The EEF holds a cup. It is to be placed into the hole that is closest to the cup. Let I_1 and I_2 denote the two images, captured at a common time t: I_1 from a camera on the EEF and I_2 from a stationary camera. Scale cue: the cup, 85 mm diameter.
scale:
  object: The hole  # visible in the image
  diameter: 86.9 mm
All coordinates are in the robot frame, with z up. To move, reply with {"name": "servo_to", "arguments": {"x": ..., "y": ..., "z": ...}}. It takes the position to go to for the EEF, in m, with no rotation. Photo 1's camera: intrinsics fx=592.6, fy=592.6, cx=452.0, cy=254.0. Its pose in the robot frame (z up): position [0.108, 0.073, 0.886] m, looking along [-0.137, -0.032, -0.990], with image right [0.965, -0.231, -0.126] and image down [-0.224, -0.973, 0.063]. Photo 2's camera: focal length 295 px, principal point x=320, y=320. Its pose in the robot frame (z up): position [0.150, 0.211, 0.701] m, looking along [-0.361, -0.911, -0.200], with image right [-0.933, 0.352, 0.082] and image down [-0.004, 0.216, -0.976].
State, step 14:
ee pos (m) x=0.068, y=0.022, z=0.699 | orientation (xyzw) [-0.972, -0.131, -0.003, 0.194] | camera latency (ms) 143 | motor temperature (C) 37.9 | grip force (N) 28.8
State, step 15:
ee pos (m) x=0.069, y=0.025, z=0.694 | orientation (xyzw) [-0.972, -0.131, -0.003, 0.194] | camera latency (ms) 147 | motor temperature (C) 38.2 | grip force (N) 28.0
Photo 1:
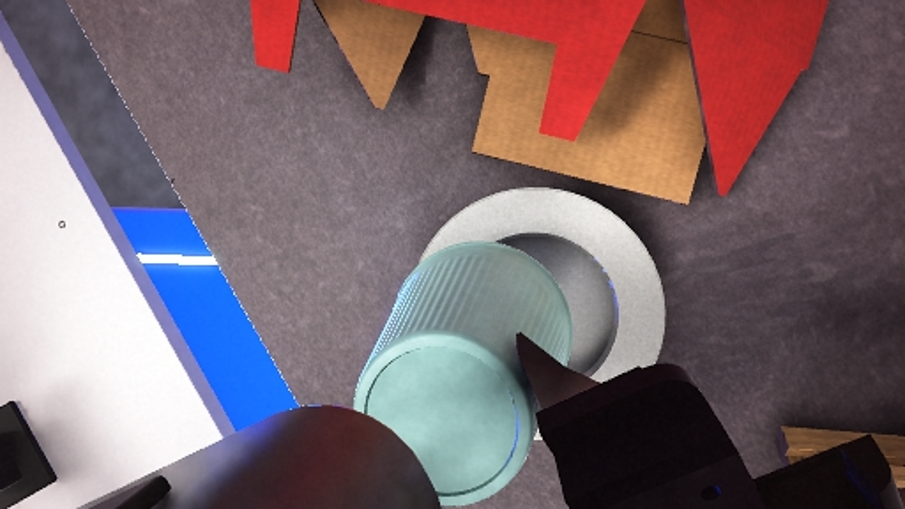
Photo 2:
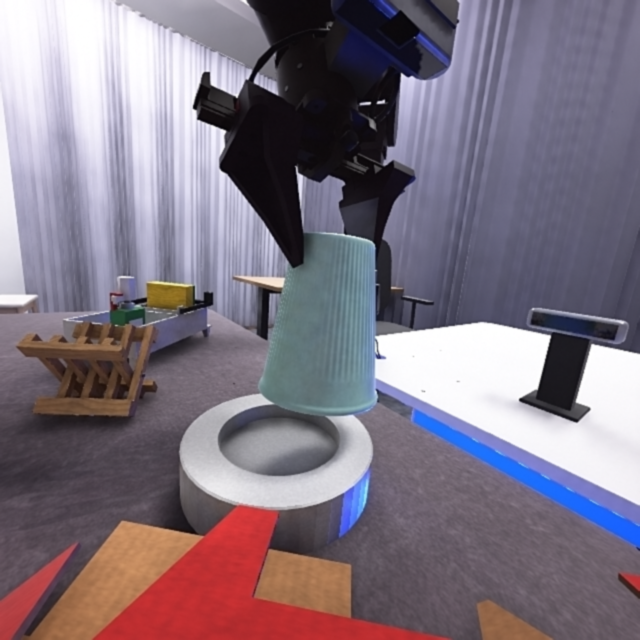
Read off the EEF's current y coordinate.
0.025 m
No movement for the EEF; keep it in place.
{"name": "servo_to", "arguments": {"x": 0.069, "y": 0.025, "z": 0.694}}
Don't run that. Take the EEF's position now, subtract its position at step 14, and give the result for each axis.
x=0.001, y=0.003, z=-0.005
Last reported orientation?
[-0.972, -0.131, -0.003, 0.194]
